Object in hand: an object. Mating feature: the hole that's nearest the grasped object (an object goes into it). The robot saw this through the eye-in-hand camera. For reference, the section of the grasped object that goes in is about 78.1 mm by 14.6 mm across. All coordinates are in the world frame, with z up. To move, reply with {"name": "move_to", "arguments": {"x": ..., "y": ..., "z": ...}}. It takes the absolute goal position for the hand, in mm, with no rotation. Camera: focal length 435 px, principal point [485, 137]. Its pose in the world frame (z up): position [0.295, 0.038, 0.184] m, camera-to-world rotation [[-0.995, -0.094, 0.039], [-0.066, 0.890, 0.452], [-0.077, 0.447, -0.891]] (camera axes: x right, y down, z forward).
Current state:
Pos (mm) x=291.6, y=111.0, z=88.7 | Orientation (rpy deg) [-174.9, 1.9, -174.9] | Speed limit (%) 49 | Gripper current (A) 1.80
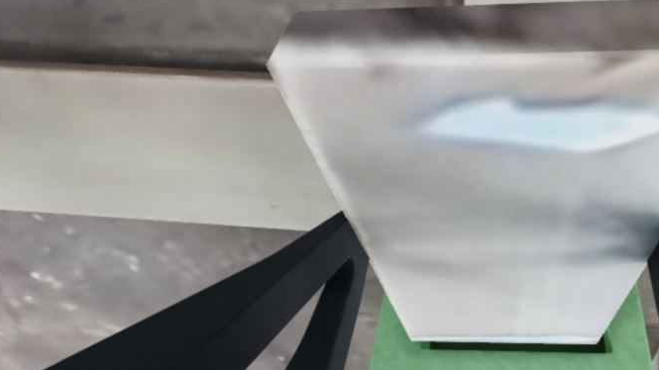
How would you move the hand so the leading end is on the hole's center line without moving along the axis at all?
{"name": "move_to", "arguments": {"x": 286.6, "y": 110.3, "z": 88.6}}
